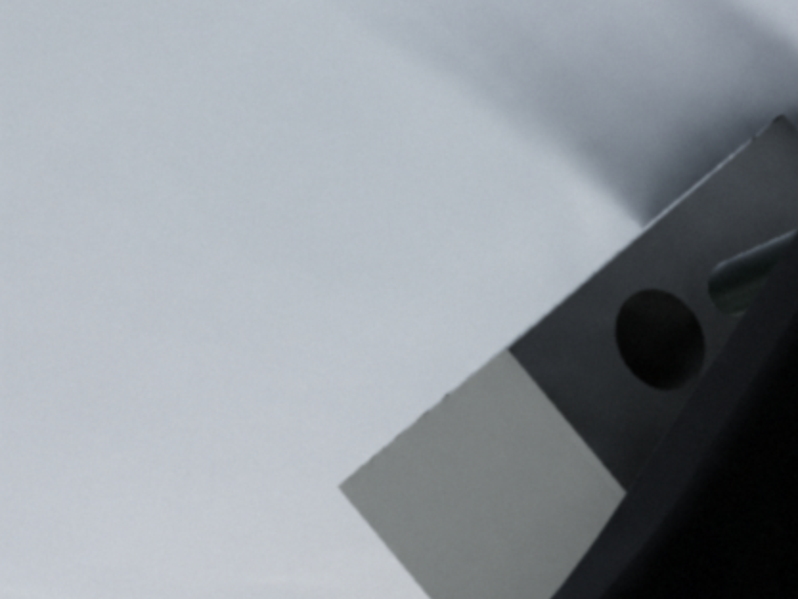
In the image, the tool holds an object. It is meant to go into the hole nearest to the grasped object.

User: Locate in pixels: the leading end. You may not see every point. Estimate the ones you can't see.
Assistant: (725,290)

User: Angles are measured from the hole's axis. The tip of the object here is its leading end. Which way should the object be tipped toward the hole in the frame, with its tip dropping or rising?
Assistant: dropping

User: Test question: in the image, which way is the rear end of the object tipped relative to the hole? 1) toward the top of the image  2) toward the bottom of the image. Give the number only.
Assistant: 2

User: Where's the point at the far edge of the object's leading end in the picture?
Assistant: (744,277)

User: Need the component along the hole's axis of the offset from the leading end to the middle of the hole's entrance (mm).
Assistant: 4.9 mm

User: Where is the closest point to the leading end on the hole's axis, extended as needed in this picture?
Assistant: (697,311)

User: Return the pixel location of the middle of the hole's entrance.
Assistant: (661,338)

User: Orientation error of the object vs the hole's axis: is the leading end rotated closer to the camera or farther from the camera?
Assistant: Farther

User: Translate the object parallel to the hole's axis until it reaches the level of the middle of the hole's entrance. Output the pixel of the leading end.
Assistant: (689,317)

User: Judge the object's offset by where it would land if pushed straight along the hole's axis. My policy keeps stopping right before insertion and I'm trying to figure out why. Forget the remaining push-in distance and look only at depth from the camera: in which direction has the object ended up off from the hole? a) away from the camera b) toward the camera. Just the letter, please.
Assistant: a

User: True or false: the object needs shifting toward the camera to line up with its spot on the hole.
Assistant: True
